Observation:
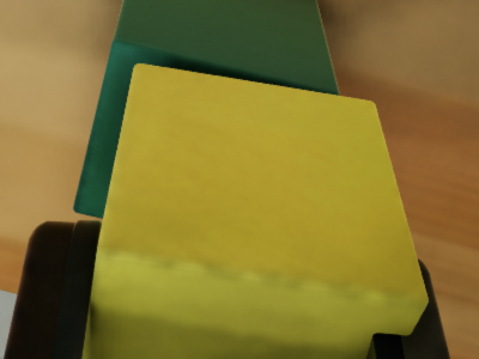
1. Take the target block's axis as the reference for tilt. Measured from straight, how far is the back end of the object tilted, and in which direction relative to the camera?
2°, away from the camera
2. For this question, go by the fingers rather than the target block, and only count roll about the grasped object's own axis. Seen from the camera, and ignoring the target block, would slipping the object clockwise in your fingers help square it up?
No
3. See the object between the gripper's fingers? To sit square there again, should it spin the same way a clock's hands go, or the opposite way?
It should spin the opposite way to a clock's hands, by 6°.
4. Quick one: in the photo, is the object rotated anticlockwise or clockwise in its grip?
It's rotated clockwise in its grip.
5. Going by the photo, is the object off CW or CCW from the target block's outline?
It's off 5° CCW.
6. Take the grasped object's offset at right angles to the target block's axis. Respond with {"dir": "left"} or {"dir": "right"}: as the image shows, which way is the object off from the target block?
{"dir": "right"}
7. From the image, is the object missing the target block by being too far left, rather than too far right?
No
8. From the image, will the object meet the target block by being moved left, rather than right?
Yes
